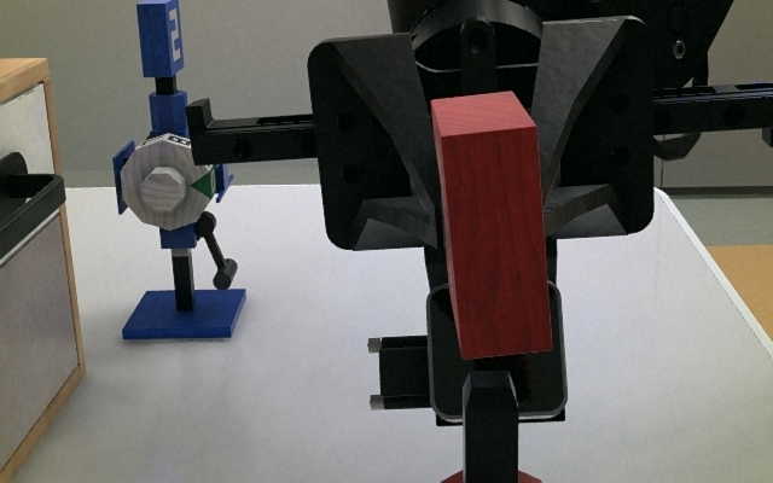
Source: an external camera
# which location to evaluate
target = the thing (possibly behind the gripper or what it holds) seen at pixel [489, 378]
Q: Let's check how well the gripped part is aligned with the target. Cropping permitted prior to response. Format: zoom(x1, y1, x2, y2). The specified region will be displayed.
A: zoom(400, 180, 650, 430)
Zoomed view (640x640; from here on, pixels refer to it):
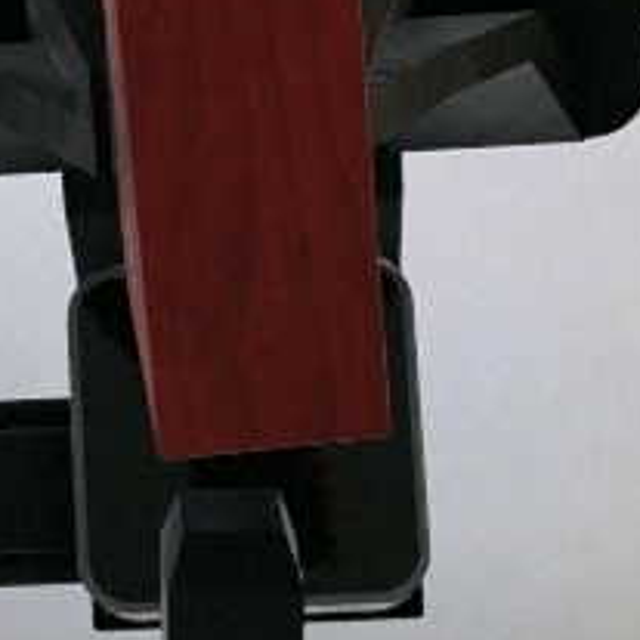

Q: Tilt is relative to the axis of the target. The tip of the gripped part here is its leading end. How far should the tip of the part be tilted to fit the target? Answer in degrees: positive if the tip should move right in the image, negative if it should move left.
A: -5°

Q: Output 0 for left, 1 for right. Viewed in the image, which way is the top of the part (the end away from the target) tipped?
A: 0

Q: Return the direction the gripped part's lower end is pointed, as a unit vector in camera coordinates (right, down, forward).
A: [0.11, 0.95, 0.30]

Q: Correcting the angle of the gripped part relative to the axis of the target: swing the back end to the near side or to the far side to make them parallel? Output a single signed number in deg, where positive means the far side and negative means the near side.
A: 0

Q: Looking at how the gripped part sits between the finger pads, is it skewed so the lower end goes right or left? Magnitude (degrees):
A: 1° right

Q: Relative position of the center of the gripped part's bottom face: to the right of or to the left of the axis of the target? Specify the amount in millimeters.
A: 2 mm right

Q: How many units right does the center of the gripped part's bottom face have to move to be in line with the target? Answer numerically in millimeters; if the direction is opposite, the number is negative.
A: -2

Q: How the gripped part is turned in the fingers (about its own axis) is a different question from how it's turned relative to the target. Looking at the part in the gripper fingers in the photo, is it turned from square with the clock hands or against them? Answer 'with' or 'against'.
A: against

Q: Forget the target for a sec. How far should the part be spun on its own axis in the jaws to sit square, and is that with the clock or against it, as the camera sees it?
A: 5 degrees with the clock

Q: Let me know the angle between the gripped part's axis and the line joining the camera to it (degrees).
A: 68

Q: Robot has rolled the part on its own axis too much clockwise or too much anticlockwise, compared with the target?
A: anticlockwise

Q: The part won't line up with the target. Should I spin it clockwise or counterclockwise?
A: Spin it 7° clockwise.

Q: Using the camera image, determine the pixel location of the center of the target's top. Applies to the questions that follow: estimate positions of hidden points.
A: (229, 509)

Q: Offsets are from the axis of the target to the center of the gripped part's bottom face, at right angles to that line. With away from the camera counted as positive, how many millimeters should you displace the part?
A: -5 mm

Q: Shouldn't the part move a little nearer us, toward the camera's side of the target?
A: Yes

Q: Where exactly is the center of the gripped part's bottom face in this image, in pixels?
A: (249, 359)

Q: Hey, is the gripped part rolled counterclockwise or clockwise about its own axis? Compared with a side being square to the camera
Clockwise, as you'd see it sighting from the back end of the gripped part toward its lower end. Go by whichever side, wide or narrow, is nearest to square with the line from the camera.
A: Counterclockwise

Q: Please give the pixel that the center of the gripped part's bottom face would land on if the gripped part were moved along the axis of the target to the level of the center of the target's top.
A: (249, 484)

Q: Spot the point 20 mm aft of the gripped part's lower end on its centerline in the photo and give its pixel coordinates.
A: (231, 144)

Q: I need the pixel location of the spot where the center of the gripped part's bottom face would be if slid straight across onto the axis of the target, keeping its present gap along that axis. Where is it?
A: (229, 382)

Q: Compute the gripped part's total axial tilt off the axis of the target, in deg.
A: 5
